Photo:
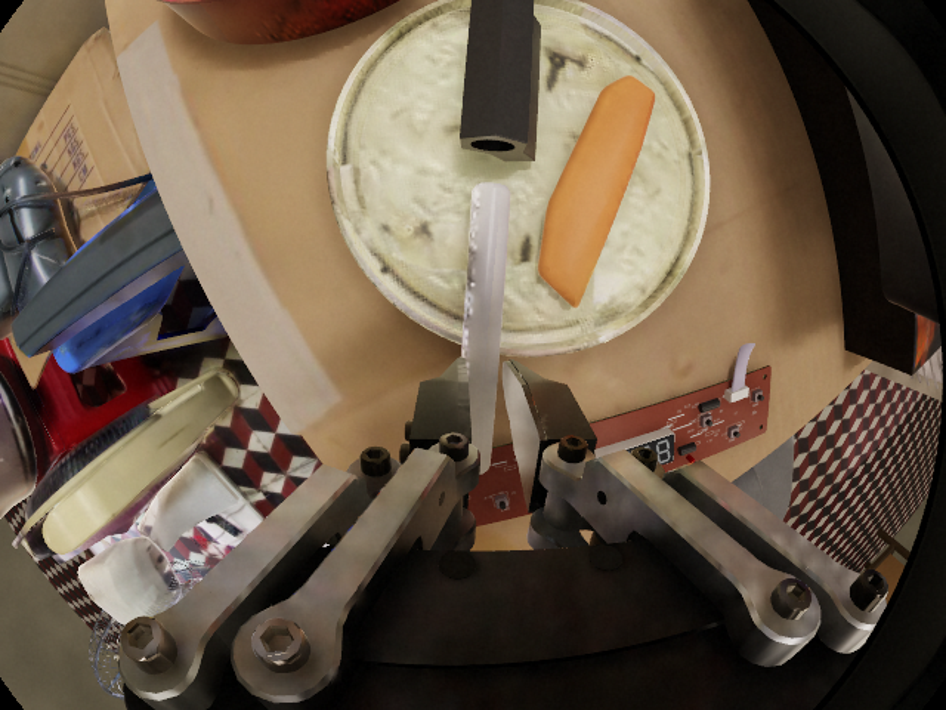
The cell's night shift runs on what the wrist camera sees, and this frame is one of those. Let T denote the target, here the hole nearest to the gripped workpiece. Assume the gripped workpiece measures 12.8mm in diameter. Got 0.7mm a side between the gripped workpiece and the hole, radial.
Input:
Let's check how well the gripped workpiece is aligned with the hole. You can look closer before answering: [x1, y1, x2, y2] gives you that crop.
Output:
[390, 110, 600, 320]
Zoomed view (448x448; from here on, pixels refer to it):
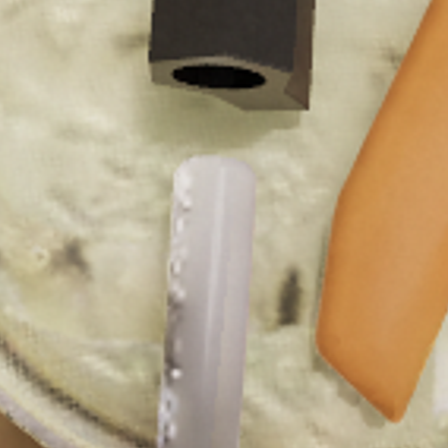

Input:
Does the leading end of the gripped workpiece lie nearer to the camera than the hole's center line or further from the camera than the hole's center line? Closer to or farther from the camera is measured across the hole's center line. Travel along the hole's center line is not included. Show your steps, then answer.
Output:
Leading end at (216, 164), hole at (219, 77)
Gap along the axis ≈ 12.7 mm
Pushed straight in, it lands at (222, 87)
Its miss has a component of 9.5 px further from the camera
Scale that way ≈ 1.64 px/mm
Offset = 9.5 / 1.64 = 5.8 mm
=> Further

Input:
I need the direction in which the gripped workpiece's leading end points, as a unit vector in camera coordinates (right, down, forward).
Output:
[0.06, -0.98, -0.19]

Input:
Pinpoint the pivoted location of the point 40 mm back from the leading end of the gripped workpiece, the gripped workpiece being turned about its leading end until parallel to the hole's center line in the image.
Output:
(199, 414)

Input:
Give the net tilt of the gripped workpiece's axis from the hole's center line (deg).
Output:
4°
